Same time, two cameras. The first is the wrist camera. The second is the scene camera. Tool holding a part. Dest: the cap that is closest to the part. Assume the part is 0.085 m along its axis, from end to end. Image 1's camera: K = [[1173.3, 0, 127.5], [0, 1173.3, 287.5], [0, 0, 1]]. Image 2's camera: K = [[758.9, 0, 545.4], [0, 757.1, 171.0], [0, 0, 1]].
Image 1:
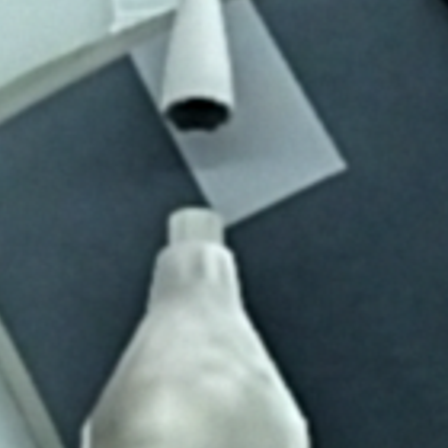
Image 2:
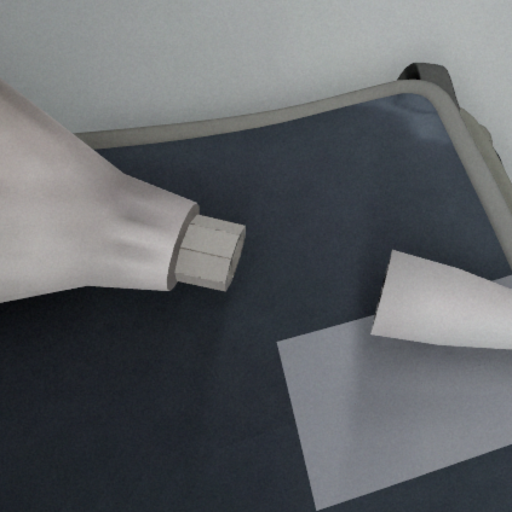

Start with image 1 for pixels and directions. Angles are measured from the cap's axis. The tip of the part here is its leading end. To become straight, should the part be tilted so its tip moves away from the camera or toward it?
It should be tilted so its tip moves toward the camera.

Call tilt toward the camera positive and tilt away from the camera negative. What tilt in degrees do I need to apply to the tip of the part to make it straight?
+2°

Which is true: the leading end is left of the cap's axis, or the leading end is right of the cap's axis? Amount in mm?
left, 0.2 mm
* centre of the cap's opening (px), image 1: (197, 114)
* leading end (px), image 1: (195, 221)
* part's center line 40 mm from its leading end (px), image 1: (195, 399)
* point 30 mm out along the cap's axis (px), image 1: (196, 237)
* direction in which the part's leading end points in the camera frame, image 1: [0.03, -0.90, 0.43]
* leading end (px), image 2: (235, 258)
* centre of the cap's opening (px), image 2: (381, 291)
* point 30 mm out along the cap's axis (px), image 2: (212, 254)
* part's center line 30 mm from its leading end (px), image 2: (51, 216)
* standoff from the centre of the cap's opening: 26.1 mm
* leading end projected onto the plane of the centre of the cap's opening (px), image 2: (381, 290)
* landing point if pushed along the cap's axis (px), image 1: (196, 115)
